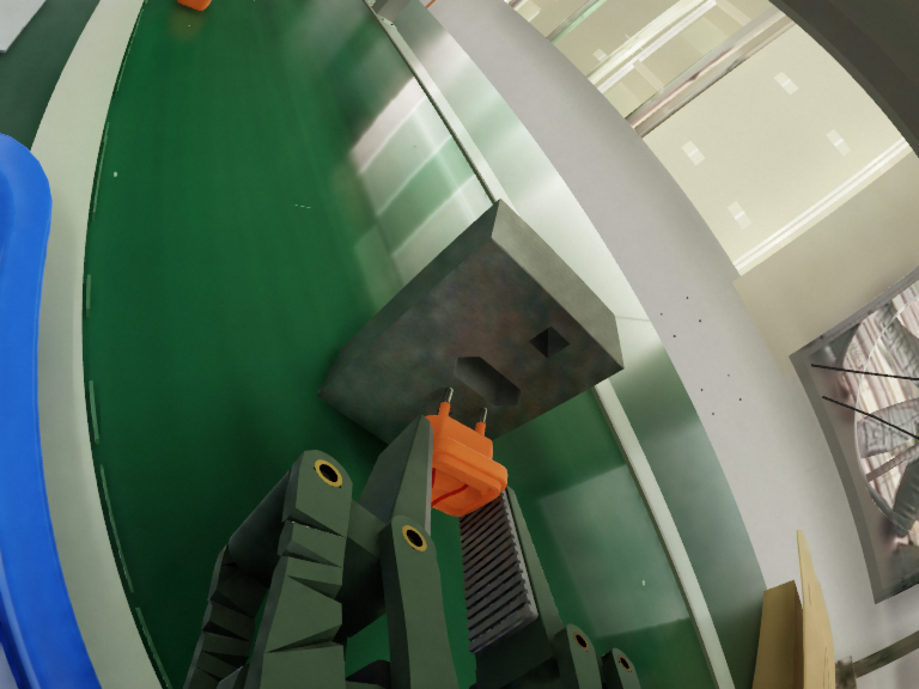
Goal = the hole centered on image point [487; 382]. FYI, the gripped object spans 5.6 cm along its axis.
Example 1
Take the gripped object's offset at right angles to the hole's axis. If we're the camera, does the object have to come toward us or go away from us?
toward us

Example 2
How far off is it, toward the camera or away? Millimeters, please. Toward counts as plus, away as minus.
-10.2 mm

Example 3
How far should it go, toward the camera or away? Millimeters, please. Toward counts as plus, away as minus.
+10.2 mm

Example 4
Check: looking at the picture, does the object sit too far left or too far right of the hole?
Too far left

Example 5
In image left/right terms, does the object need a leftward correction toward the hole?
No

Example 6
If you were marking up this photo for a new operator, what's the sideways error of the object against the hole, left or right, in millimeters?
Left, 7.2 mm
